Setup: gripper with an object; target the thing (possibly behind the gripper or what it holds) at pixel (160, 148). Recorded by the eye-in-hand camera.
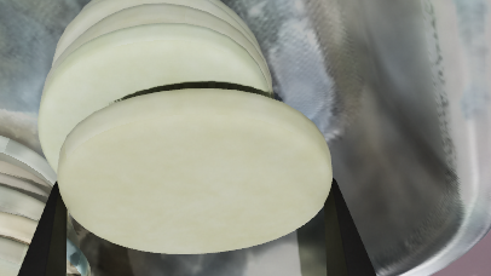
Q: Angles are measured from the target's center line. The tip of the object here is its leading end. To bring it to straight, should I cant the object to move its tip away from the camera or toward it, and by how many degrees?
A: Tip away from the camera, 10°
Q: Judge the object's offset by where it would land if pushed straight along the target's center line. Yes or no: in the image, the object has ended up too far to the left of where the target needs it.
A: No
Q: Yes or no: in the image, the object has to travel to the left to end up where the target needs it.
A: Yes
